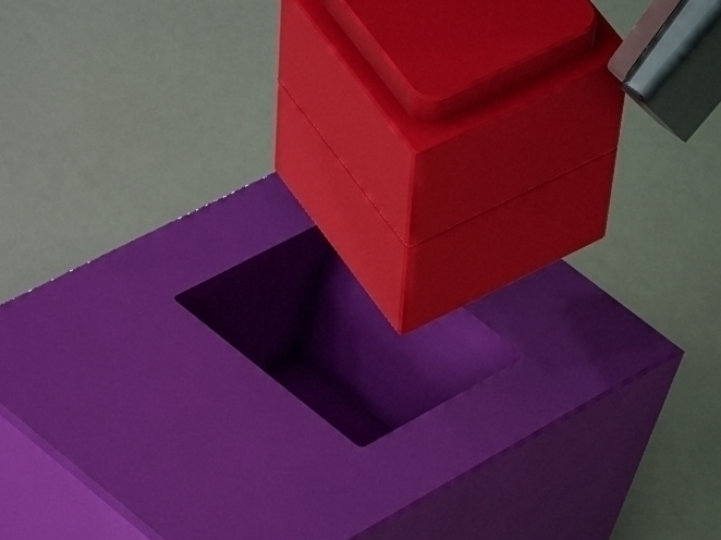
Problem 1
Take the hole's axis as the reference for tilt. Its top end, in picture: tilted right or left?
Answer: left

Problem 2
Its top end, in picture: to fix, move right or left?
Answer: right

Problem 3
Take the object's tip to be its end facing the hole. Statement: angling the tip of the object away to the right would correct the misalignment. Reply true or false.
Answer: false

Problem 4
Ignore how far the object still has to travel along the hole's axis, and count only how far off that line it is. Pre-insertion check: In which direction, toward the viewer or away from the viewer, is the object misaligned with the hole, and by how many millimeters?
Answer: Toward the viewer, 3 mm

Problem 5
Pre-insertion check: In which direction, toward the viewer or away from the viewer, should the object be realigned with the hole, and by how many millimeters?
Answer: Away from the viewer, 3 mm

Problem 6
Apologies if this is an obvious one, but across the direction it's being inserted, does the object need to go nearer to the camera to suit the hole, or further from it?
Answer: further

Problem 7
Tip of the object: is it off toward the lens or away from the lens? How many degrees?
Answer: Away from the lens, 18.0°

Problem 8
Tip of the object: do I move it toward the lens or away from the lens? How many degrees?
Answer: Toward the lens, 18.0°

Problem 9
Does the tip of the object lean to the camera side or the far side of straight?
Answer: It leans to the far side, by 18.0°.

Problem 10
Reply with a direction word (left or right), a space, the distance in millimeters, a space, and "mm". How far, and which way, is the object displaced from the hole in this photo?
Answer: right 6 mm

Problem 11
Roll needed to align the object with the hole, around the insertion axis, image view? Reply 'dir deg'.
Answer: ccw 14.2
